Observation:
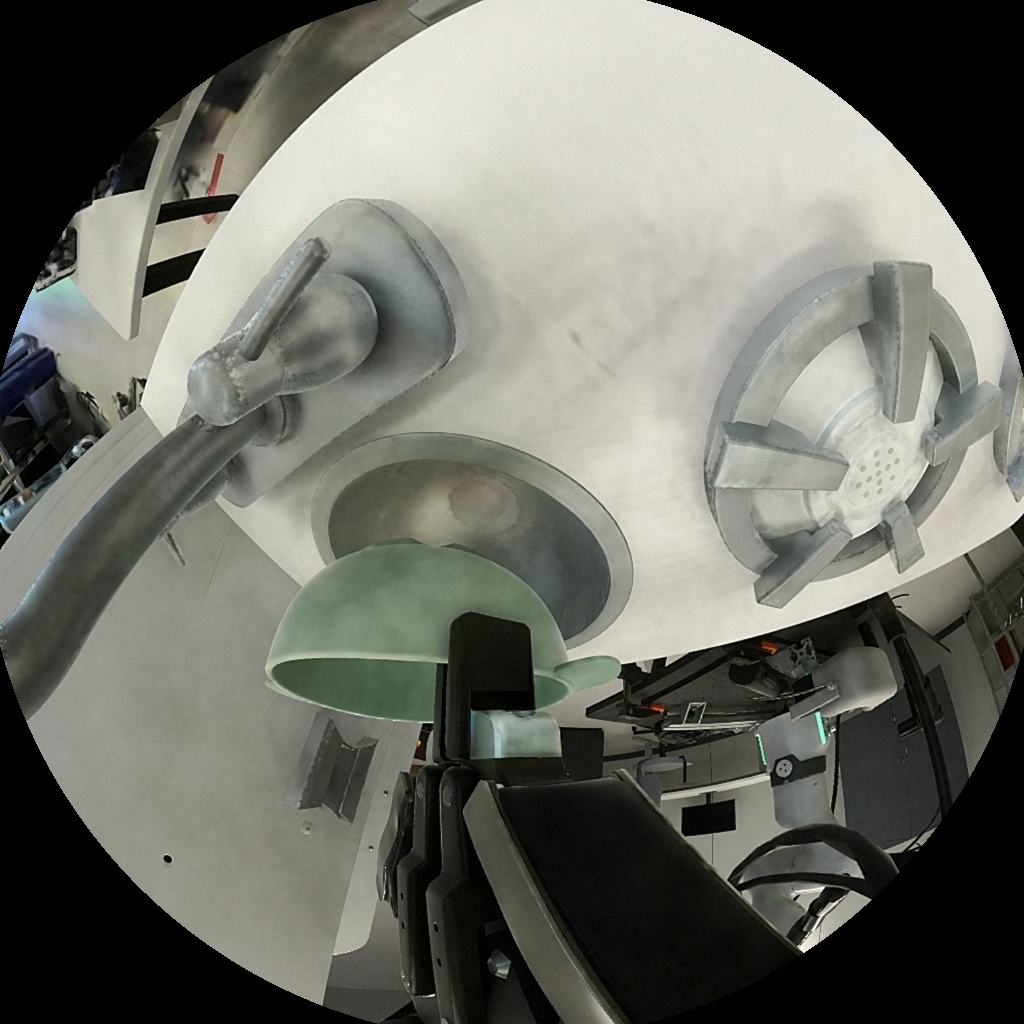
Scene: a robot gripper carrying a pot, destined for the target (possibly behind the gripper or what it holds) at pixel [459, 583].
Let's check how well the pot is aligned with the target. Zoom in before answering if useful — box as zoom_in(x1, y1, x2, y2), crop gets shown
zoom_in(110, 220, 640, 750)
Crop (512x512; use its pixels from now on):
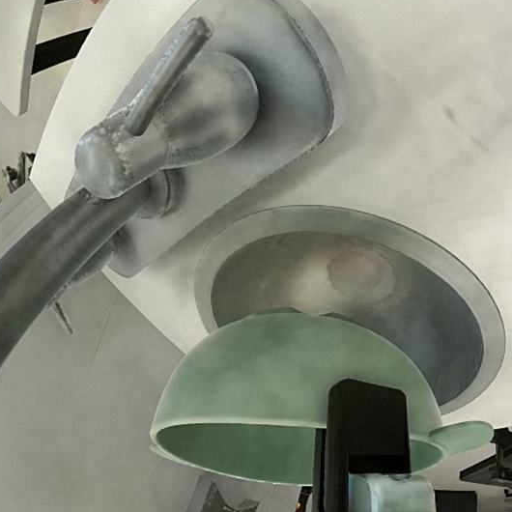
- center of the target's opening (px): (337, 351)
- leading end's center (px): (304, 351)
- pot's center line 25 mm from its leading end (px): (301, 400)
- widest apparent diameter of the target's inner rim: 278 px
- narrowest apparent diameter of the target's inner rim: 171 px
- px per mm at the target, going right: 2.0
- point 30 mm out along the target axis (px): (322, 401)
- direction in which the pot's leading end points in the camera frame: [-0.07, -0.75, 0.65]
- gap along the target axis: 1.06 cm
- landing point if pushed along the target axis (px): (310, 334)
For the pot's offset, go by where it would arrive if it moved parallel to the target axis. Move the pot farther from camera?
Yes
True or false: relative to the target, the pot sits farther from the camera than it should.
False
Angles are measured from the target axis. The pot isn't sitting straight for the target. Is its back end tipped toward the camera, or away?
Away
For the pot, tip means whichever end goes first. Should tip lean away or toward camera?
away
